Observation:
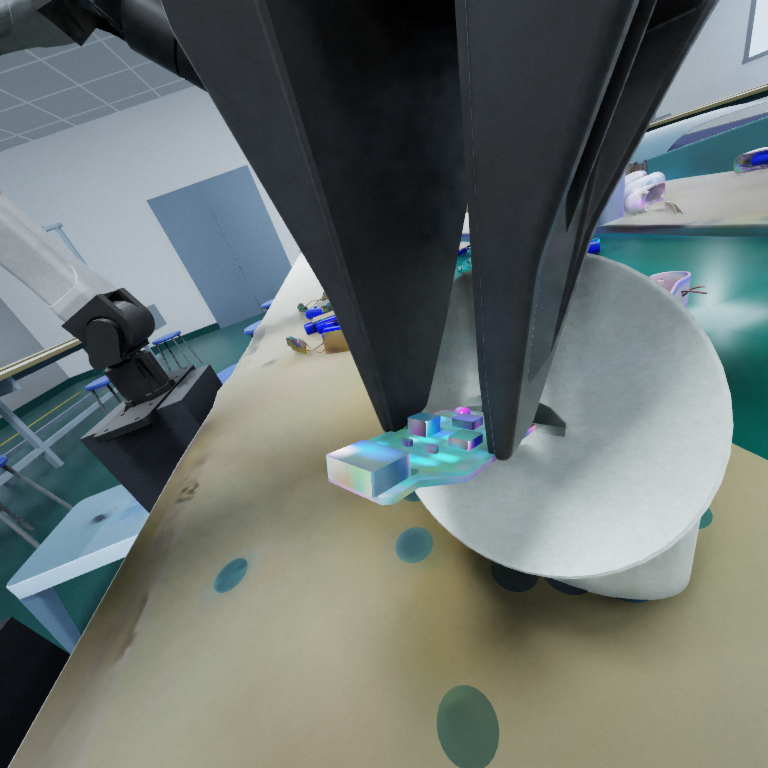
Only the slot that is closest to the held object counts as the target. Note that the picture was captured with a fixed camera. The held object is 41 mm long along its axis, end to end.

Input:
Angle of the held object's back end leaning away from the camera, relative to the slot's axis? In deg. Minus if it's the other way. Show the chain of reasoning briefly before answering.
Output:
Leading end at (490, 413)
30 mm back along its center line: (402, 459)
If it were straight, that would be at (401, 426)
The difference has a component of 5.8 px away from the camera
At about 5.12 px/mm, that's 5.8 / 5.12 = 1.1 mm
Its back end leans asin(1.1 / 30) = 2° that way, so its leading end points towards the camera
Answer: 2

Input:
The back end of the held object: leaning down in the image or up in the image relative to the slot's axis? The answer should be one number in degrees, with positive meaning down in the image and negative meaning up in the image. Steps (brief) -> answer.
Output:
Leading end at (490, 413)
30 mm back along its center line: (402, 459)
If it were straight, that would be at (401, 426)
The difference has a component of 33.3 px down in the image
At about 6.83 px/mm, that's 33.3 / 6.83 = 4.9 mm
Its back end leans asin(4.9 / 30) = 9° that way, so its leading end points up in the image
Answer: 9

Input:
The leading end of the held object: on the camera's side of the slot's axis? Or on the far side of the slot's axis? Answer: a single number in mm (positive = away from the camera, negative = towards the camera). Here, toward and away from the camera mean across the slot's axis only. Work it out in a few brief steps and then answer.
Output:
Leading end at (490, 413), slot at (505, 410)
Gap along the axis ≈ 7.2 mm
Pushed straight in, it lands at (503, 411)
Its miss has a component of 1.7 px away from the camera
Scale that way ≈ 4.22 px/mm
Offset = 1.7 / 4.22 = 0.4 mm
Answer: 0.4
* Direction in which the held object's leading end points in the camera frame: [0.67, -0.16, 0.72]
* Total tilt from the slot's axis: 10 deg
